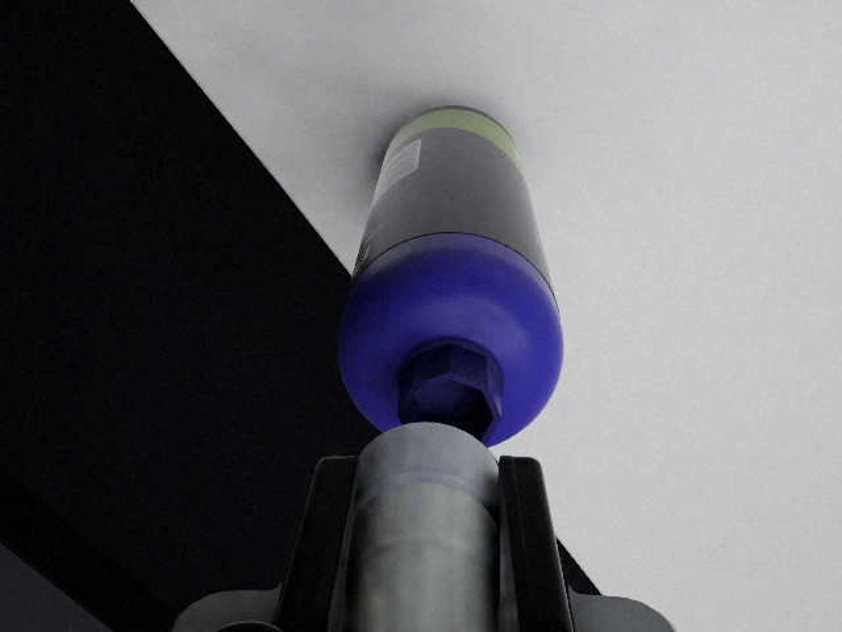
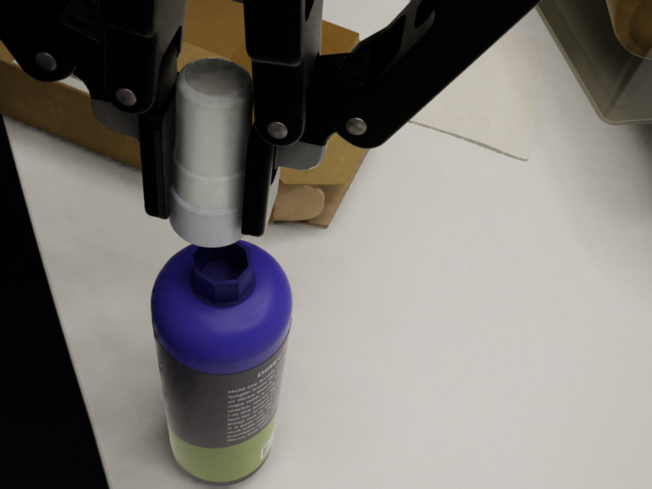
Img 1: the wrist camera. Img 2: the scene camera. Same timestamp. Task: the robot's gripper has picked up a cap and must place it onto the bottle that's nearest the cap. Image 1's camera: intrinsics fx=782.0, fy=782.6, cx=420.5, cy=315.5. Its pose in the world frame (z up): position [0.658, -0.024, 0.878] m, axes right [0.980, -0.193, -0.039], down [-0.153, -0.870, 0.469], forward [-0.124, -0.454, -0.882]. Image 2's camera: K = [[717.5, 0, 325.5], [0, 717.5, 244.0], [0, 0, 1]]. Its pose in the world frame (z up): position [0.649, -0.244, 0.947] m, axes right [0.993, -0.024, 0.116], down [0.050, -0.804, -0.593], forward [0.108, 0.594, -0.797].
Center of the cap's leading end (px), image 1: (426, 484)
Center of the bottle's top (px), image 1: (449, 416)
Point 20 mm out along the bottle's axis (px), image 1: (448, 485)
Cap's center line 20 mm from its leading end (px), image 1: (423, 567)
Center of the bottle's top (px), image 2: (222, 260)
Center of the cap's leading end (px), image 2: (211, 216)
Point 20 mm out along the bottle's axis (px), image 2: (223, 222)
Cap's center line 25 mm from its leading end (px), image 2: (213, 155)
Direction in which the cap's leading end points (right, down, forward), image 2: [-0.14, 0.65, 0.75]
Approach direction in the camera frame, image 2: [-0.12, 0.59, 0.80]
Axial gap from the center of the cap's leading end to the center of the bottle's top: 20.6 mm
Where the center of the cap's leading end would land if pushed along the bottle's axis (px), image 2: (212, 256)
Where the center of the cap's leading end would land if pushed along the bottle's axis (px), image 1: (429, 413)

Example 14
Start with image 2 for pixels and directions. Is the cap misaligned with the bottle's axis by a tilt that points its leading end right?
No

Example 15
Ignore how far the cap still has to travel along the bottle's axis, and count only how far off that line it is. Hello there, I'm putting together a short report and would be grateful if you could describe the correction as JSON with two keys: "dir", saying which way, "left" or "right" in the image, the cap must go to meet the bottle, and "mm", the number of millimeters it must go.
{"dir": "right", "mm": 3.4}

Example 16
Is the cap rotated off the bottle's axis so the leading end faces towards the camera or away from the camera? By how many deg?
4° towards

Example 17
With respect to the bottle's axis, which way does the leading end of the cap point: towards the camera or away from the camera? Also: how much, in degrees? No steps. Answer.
4° towards

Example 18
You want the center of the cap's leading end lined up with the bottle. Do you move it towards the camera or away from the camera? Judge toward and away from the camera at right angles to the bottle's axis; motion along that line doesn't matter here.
Towards

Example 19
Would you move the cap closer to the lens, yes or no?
Yes
